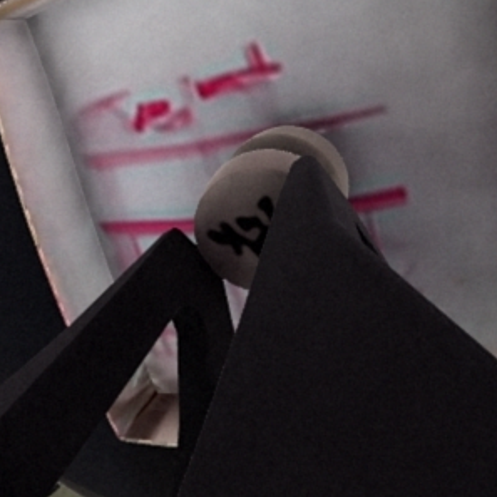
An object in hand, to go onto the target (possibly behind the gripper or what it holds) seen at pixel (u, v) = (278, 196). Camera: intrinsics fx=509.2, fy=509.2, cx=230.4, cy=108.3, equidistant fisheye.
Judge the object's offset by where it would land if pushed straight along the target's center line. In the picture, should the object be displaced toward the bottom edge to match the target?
No
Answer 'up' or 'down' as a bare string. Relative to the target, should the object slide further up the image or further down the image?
up
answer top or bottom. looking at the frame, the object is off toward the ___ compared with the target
bottom
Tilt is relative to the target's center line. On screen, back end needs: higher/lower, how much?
Higher, 7.2°
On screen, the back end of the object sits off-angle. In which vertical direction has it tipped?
Down
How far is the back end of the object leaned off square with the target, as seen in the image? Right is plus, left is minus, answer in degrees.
10.9°
